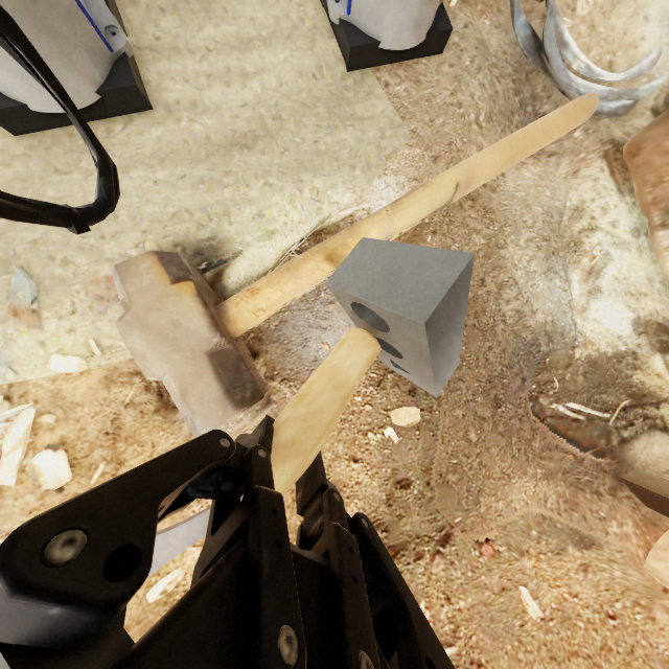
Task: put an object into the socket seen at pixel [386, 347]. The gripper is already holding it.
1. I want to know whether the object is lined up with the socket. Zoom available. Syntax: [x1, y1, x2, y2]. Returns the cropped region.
[210, 260, 450, 500]
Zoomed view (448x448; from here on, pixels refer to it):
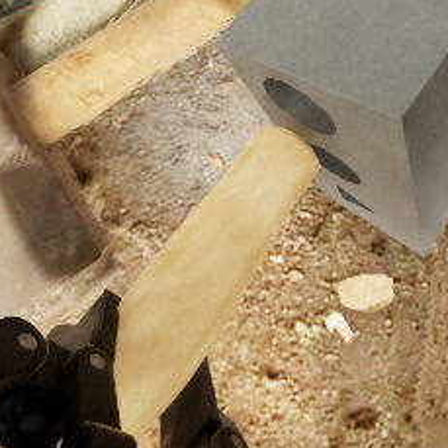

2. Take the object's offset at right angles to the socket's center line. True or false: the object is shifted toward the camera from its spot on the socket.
True

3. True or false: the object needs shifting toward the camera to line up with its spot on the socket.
False

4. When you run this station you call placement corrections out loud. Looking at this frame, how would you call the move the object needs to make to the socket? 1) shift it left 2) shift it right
2

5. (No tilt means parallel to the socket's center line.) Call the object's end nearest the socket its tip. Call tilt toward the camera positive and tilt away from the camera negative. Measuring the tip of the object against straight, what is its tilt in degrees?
-12.0°

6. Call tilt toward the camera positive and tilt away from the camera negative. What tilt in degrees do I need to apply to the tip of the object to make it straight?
+12.0°
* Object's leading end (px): x=290, y=146
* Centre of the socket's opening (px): x=330, y=163
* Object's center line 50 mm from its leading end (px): x=223, y=241
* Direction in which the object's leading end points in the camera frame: [0.58, -0.75, 0.32]
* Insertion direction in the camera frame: [0.61, -0.78, 0.11]
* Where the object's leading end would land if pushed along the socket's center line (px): x=302, y=129
